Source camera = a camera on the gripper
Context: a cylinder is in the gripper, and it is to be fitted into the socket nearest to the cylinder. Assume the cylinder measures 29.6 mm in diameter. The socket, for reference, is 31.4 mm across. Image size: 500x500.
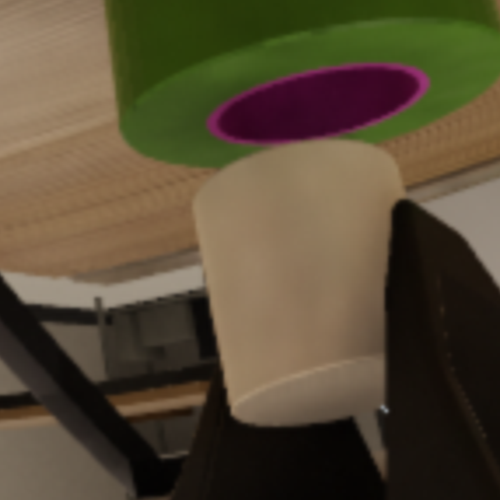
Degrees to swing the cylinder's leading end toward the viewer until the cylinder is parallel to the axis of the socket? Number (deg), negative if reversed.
13
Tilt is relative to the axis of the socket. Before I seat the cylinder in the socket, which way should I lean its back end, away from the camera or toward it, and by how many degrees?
Away from the camera, by 13 degrees.
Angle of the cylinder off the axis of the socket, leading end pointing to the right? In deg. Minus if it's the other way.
-2
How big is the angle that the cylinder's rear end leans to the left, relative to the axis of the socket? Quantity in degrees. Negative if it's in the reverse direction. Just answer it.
-2
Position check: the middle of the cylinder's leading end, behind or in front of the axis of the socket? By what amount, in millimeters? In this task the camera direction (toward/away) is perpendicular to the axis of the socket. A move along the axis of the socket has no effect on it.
In front, 5.8 mm
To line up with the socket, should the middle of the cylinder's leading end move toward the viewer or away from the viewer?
Away
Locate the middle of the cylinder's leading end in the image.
(295, 190)
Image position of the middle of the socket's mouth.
(319, 108)
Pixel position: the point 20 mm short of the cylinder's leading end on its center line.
(327, 321)
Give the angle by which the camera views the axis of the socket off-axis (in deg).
72 degrees
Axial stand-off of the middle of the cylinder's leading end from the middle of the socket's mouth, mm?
13.1 mm
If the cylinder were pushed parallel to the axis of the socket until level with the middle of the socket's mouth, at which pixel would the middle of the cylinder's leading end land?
(278, 104)
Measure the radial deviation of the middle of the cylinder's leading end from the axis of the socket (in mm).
8.2 mm
